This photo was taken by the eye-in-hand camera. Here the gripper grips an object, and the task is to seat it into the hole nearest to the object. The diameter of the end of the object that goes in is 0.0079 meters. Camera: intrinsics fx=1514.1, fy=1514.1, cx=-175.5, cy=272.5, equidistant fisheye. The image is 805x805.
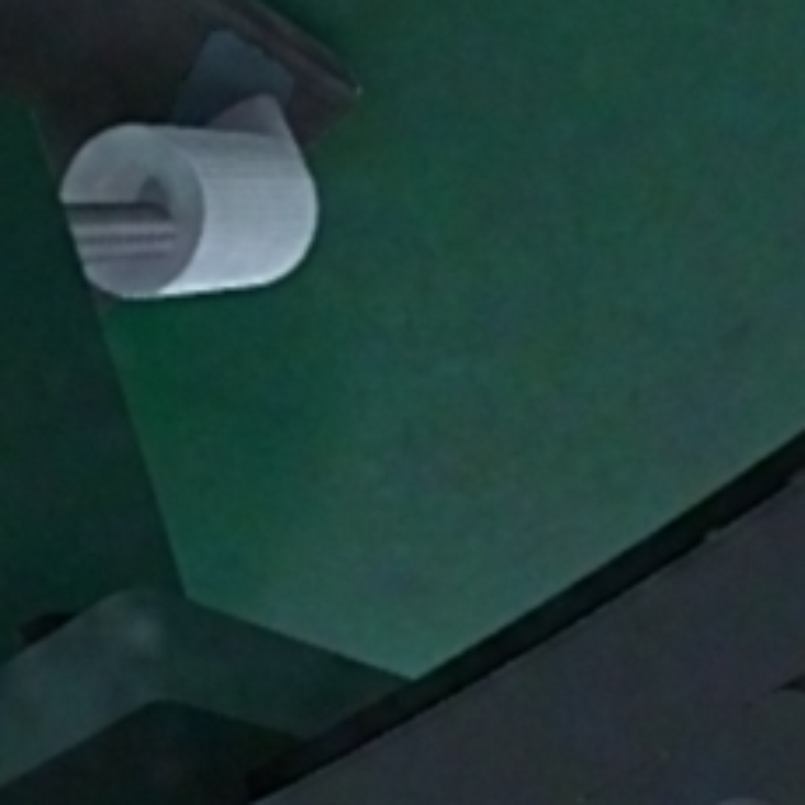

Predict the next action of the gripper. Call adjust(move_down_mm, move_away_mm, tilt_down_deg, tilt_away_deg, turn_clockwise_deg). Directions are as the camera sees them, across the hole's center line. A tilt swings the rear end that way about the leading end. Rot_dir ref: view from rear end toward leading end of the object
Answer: adjust(-2.8, 3.2, 0, 1, 0)
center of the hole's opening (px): (130, 211)
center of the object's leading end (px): (149, 230)
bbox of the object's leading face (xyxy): [124, 201, 175, 260]
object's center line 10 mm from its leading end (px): (113, 232)
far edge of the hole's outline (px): (88, 212)
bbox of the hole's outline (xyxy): [89, 162, 172, 259]
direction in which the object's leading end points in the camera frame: [0.66, -0.04, 0.75]
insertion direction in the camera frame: [0.67, -0.04, 0.74]
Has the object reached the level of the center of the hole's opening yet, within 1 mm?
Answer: yes
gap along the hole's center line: 0 mm
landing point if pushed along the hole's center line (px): (151, 230)
